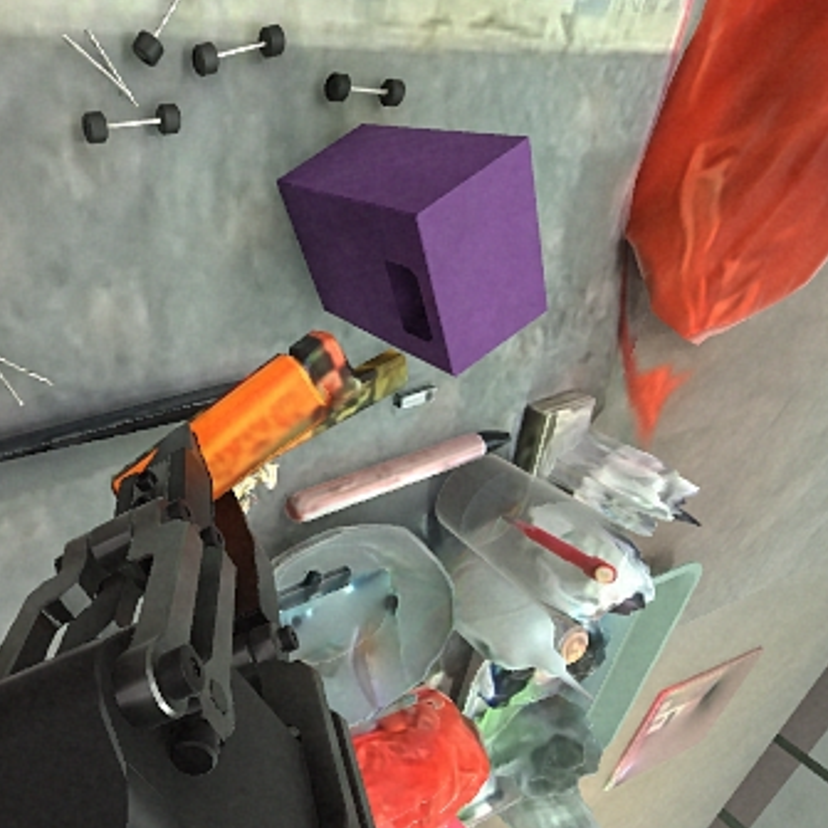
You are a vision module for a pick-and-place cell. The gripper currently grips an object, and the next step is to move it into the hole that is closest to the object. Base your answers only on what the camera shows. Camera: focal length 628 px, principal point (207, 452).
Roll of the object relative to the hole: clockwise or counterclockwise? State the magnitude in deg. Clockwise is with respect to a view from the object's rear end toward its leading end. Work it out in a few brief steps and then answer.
Across its leading end, its midline runs from (325, 328) to (358, 385)
Matched to the hole, that would run from (330, 330) to (353, 382)
So it's rolled about 18° counterclockwise
Answer: 18° counterclockwise

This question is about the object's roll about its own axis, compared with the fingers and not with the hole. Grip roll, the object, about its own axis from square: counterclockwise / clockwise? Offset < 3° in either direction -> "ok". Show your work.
Across its leading end, its midline runs from (325, 328) to (358, 385)
Square in the fingers, that would run from (327, 329) to (356, 384)
So it's rolled about 9° counterclockwise
Answer: counterclockwise

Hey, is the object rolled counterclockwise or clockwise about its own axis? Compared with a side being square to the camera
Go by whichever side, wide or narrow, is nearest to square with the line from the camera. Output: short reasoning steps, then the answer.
Across its leading end, its midline runs from (325, 328) to (358, 385)
Square to the camera, that would run from (321, 329) to (363, 385)
So it's rolled about 20° clockwise
Answer: clockwise

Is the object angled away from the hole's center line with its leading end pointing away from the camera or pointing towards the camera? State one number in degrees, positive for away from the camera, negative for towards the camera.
-2

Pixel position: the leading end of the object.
(342, 357)

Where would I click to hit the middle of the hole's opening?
(409, 302)

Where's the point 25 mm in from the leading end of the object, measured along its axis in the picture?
(278, 404)

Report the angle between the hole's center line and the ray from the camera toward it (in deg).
63

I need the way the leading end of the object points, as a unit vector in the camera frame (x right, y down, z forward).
[0.80, -0.60, 0.04]

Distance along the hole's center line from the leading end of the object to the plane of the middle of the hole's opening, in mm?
28.5 mm

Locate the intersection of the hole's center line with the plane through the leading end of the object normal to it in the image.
(338, 353)

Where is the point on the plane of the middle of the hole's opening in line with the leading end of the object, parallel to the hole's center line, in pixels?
(413, 307)
